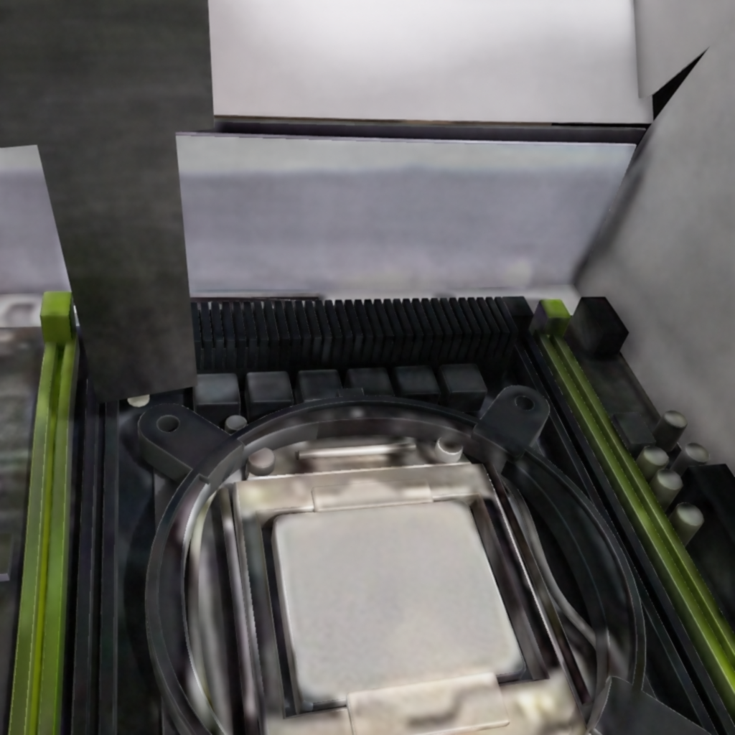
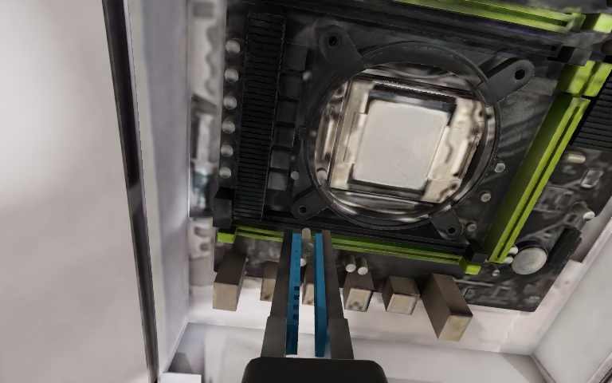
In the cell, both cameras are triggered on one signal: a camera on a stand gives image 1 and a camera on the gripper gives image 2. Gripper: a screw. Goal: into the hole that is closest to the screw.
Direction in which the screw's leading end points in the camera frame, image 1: [-0.16, 0.71, 0.69]
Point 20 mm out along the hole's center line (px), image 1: (166, 351)
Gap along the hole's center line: 10.0 mm
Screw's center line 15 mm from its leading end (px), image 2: (306, 249)
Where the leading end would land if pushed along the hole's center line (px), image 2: (306, 219)
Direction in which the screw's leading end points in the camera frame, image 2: [-0.01, -0.46, 0.89]
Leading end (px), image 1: (138, 400)
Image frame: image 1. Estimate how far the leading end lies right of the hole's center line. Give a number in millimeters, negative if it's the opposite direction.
-5.4
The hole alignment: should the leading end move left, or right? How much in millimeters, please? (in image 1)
Right, 5.4 mm
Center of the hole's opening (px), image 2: (302, 210)
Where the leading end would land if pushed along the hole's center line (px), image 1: (140, 435)
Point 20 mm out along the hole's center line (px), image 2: (302, 232)
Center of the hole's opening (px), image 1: (168, 423)
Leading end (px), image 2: (306, 230)
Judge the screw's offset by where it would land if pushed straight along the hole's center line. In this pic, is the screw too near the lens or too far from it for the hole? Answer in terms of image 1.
Too near
